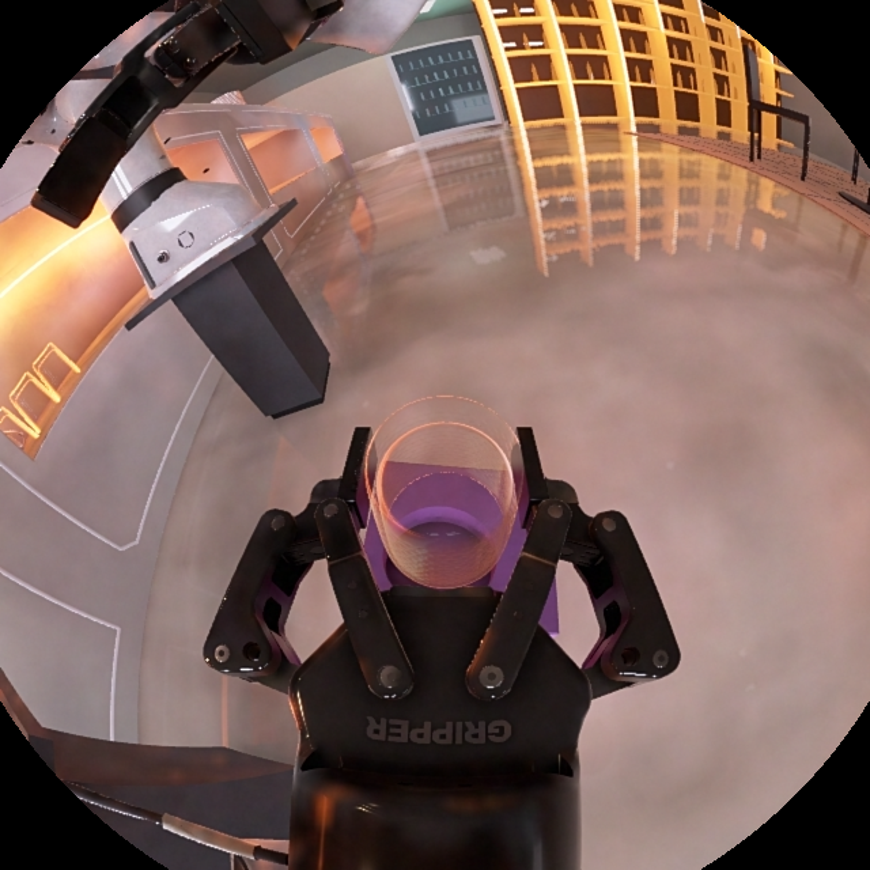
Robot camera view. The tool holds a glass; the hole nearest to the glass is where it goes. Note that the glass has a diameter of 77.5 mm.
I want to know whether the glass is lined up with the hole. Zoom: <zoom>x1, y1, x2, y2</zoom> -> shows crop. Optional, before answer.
<zoom>280, 310, 630, 660</zoom>
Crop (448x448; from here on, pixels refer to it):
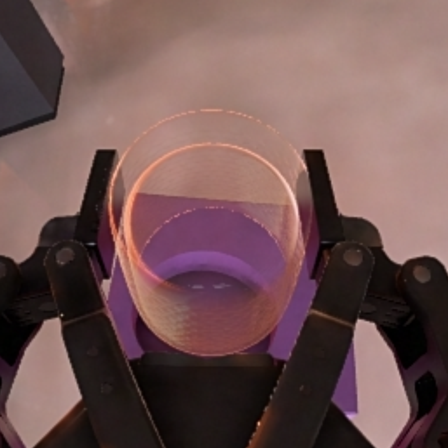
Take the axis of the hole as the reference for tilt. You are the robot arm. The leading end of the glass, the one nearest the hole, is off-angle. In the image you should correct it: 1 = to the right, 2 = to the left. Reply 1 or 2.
2
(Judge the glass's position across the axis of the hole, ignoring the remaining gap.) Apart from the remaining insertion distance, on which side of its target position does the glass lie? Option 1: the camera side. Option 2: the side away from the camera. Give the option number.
2
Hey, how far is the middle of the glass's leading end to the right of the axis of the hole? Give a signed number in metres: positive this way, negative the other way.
+0.001
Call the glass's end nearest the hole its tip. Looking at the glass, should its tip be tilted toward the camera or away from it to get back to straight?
toward
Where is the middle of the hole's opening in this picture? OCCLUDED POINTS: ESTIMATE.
(205, 312)
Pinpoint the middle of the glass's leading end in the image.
(211, 276)
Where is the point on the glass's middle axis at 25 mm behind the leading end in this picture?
(211, 261)
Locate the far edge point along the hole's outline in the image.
(212, 251)
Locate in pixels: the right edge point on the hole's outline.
(277, 318)
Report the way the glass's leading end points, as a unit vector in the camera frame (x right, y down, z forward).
[0.03, 0.51, 0.86]
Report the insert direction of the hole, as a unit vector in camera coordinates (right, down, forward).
[-0.03, 0.69, 0.73]
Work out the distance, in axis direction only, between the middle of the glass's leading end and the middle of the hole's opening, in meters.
0.035
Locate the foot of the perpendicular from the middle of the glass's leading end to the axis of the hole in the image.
(208, 283)
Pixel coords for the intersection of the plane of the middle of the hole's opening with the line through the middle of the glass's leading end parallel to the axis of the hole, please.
(208, 306)
